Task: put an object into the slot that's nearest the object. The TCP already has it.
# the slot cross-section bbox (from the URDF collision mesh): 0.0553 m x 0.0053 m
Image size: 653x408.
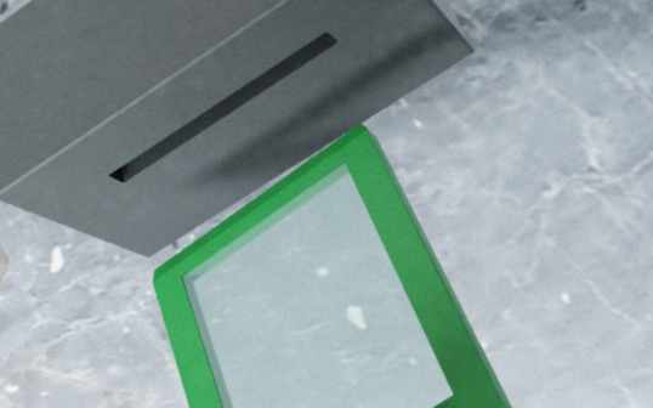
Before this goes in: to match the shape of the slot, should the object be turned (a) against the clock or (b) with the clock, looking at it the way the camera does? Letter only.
b
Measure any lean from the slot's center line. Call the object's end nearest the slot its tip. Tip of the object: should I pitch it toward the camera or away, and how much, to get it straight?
Toward, 6°
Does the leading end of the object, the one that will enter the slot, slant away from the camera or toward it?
away
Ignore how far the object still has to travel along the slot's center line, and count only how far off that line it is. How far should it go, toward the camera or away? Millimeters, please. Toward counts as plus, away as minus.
+4.2 mm
